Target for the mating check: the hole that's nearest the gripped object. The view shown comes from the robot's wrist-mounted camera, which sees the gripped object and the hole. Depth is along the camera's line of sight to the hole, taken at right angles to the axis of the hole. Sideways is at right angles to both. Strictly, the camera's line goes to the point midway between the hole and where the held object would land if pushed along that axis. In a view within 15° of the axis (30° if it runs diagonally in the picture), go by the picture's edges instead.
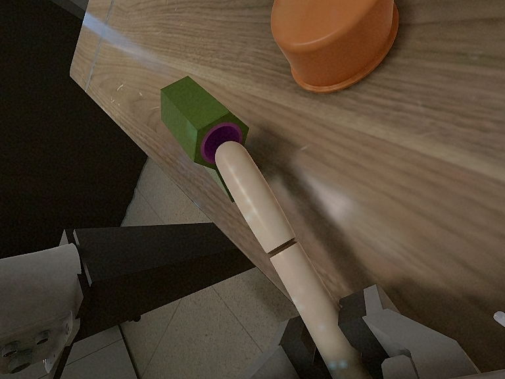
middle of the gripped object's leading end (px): [224, 146]
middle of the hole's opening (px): [222, 144]
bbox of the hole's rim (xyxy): [204, 125, 239, 161]
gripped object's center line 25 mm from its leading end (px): [247, 186]
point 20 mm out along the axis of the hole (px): [244, 168]
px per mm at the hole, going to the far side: 1.4
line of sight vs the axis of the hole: 46 degrees
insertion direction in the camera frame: [-0.59, -0.65, 0.48]
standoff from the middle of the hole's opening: 1.9 mm
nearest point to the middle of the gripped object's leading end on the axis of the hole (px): [224, 146]
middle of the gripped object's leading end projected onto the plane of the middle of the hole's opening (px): [222, 143]
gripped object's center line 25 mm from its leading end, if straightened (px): [254, 176]
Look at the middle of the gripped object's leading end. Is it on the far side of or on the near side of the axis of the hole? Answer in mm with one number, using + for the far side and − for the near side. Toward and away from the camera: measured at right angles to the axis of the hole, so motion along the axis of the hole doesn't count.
-0.2
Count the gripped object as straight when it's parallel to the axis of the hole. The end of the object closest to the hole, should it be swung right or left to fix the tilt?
It should be swung left.
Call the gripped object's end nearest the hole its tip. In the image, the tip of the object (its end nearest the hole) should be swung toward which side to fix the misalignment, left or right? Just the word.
left
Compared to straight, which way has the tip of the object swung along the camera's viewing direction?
Toward the camera
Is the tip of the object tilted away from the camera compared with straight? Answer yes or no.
no
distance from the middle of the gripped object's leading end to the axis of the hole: 0.4 mm
